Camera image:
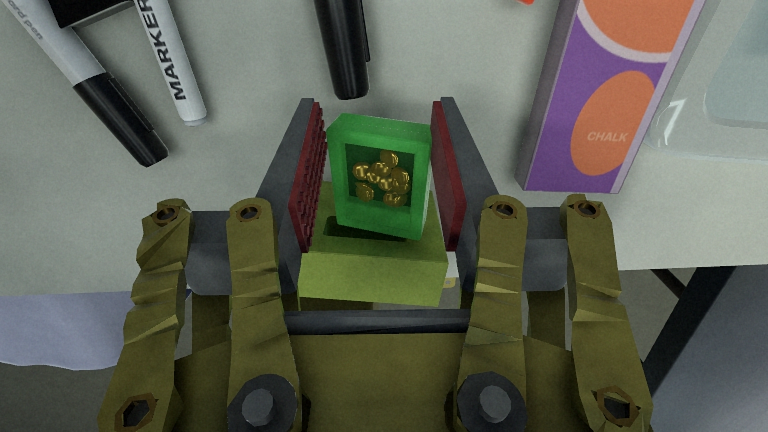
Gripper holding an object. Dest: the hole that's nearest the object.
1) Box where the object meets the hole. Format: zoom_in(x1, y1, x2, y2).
zoom_in(290, 80, 510, 300)
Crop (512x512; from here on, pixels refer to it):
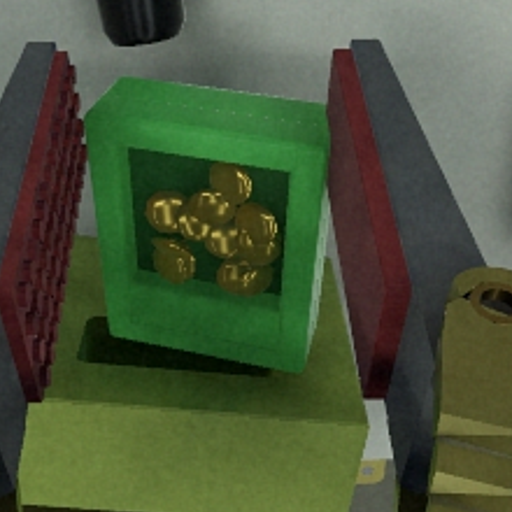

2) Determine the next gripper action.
Swing the object's rear end 5 degrees to the right and 10 degrees further from the camera, pivoting on its leading end. Roll it 15 degrees anticlockwise, as seen from its rear end. Shift the object 6.8 mm to the left. Then guide it straight in.

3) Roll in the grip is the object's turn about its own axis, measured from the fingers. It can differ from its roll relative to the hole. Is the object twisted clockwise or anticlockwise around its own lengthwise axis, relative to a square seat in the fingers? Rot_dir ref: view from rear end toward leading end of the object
clockwise

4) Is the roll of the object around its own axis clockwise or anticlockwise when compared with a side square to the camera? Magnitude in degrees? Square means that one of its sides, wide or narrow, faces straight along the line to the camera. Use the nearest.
clockwise, 16 degrees

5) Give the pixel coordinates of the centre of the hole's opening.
(181, 345)

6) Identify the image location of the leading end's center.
(213, 331)

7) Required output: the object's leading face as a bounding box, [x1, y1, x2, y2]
[108, 290, 317, 378]

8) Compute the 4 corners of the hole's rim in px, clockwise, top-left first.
(88, 315), (277, 330), (282, 378), (75, 361)

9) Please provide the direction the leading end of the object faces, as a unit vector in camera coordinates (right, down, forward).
[0.00, 0.74, 0.68]

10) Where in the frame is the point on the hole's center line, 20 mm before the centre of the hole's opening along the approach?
(187, 266)

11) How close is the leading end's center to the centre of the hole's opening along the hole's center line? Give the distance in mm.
4.3 mm

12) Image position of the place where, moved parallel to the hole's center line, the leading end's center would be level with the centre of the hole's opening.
(212, 347)
